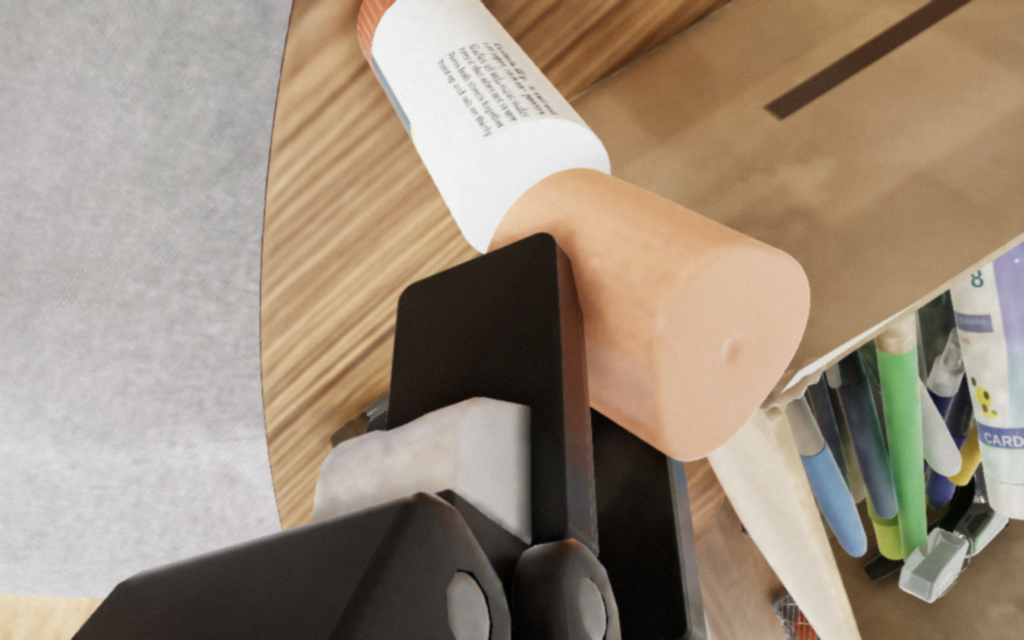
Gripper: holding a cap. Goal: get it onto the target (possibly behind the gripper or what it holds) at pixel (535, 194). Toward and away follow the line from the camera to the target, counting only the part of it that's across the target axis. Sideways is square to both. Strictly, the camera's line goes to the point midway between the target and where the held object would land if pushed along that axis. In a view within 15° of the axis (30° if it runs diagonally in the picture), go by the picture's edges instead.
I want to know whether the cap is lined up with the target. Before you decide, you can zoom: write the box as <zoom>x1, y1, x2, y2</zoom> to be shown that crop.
<zoom>180, 0, 780, 600</zoom>
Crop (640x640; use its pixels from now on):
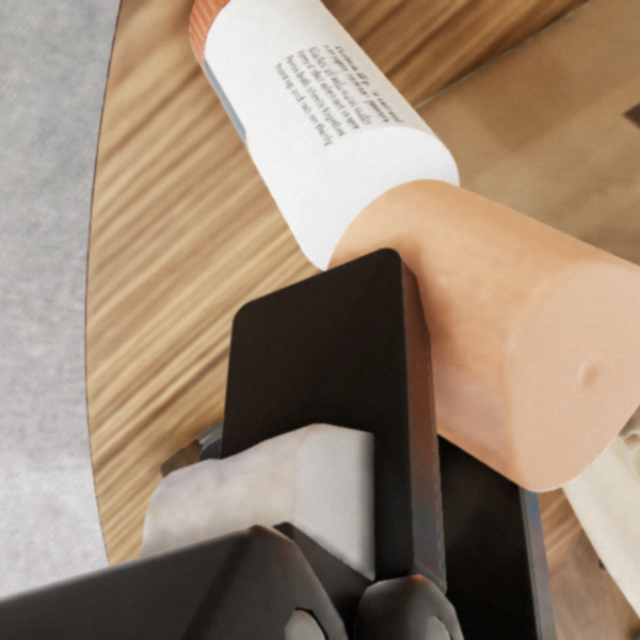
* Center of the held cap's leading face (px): (407, 286)
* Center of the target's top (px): (379, 207)
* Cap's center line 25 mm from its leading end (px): (555, 357)
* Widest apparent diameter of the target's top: 177 px
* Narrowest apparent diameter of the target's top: 139 px
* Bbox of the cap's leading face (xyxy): [318, 178, 487, 386]
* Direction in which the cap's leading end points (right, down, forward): [-0.60, -0.35, 0.72]
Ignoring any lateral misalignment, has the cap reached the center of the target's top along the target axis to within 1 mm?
No
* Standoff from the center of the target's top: 26.9 mm
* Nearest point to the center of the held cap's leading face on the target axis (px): (451, 311)
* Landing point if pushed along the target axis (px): (338, 181)
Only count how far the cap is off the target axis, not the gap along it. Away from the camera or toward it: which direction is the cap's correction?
Away from the camera.
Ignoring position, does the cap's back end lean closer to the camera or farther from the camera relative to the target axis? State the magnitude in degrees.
Closer, 2.0°
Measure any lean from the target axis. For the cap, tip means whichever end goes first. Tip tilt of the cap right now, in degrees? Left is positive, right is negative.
+21.2°
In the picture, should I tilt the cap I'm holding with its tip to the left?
No
